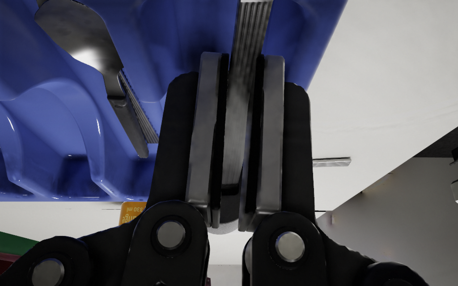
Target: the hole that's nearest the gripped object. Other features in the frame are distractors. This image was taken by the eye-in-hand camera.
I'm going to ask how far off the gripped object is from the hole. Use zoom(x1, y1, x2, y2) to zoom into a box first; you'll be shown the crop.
zoom(180, 110, 280, 210)
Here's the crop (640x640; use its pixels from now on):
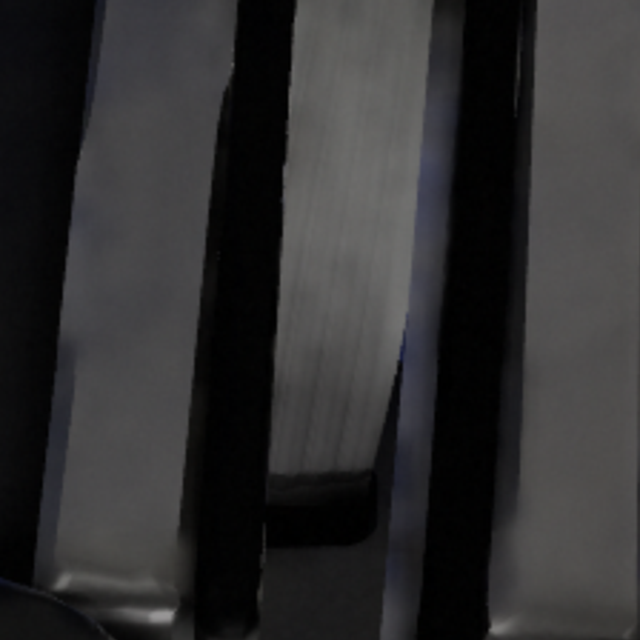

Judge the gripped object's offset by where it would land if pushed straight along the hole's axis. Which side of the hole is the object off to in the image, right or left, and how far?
Right, 1.8 mm

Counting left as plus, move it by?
1.8 mm

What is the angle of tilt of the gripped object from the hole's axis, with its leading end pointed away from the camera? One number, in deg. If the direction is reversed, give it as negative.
-1

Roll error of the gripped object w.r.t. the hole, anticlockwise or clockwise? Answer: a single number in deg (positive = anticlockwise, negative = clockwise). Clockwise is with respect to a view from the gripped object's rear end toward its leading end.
7

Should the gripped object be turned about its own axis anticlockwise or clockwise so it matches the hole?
clockwise

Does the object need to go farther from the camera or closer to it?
Closer to the camera, by 1.8 mm.

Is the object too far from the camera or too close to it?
Too far from the camera, by 1.8 mm.

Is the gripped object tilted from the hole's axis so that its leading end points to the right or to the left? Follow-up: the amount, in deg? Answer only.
1 deg left

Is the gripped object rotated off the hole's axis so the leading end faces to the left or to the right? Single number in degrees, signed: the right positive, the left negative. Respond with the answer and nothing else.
-1
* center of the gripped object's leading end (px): [283, 483]
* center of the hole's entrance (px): [260, 508]
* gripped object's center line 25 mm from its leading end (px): [300, 371]
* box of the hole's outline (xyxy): [141, 467, 378, 547]
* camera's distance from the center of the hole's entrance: 16.2 cm
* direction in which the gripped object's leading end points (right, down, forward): [-0.06, 0.44, 0.90]
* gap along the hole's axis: 1.2 mm
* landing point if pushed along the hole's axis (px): [283, 488]
